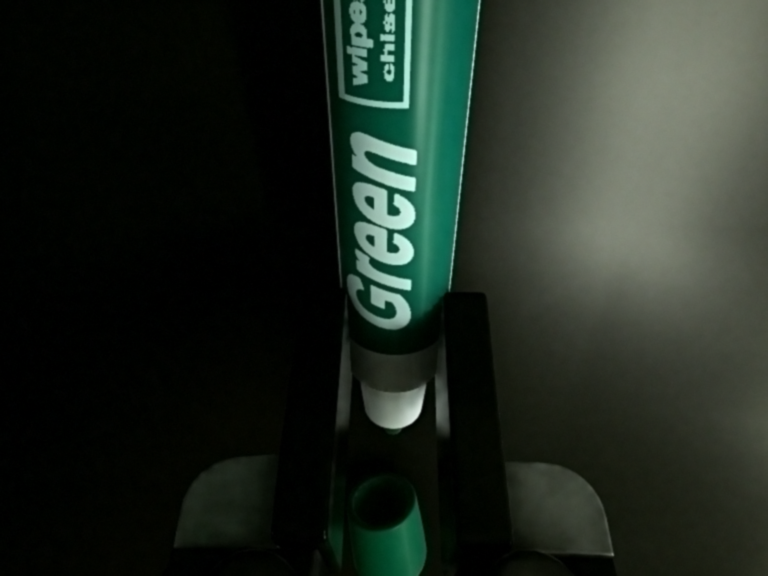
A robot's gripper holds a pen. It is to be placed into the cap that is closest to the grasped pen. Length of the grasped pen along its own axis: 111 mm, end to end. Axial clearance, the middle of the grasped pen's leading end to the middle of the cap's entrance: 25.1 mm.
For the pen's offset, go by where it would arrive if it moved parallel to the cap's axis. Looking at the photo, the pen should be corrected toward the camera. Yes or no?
No
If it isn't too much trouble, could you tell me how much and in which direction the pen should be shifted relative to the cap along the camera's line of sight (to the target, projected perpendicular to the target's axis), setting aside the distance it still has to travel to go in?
3.2 mm away from the camera
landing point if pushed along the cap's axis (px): (409, 504)
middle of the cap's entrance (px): (380, 500)
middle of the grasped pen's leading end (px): (392, 428)
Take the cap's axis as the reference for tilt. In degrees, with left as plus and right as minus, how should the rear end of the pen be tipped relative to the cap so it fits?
+8°
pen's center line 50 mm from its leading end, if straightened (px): (344, 206)
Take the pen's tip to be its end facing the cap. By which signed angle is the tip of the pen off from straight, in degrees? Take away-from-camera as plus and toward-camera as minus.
+8°
